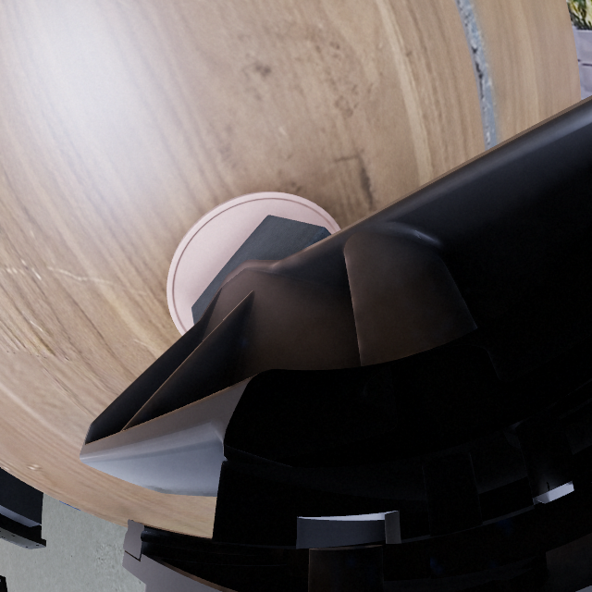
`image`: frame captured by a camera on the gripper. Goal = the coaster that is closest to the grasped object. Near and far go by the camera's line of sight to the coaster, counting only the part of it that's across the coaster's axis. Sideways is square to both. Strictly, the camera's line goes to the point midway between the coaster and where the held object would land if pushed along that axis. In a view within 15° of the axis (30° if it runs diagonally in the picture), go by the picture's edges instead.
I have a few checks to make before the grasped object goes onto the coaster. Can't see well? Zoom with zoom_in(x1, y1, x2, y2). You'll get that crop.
zoom_in(80, 150, 390, 460)
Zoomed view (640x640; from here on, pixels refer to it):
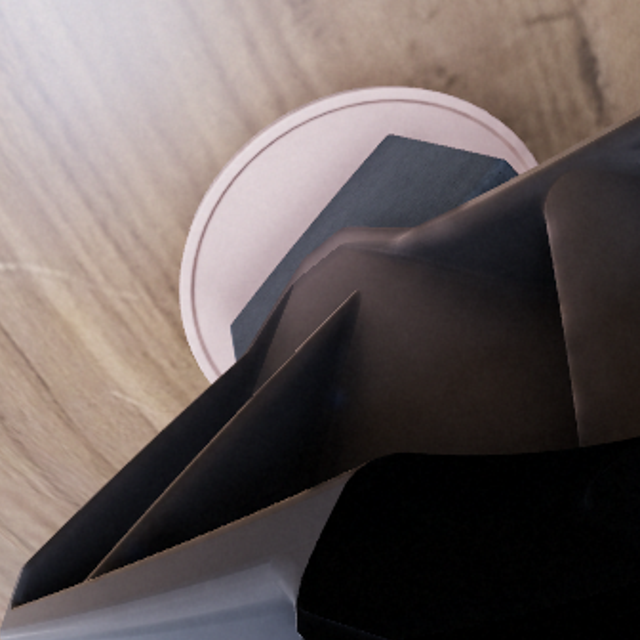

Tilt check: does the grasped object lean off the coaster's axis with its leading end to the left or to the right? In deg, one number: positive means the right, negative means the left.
-5

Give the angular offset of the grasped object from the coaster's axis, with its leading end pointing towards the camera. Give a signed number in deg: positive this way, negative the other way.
-9

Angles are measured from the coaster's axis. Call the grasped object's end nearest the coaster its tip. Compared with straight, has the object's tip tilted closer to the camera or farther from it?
Farther from the camera.
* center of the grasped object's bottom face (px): (392, 298)
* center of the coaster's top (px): (382, 287)
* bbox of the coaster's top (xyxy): [192, 98, 547, 433]
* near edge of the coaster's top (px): (284, 130)
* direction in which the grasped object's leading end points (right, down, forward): [-0.38, -0.32, 0.87]
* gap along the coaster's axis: 7.2 mm
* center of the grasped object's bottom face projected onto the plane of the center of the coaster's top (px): (383, 284)
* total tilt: 10°
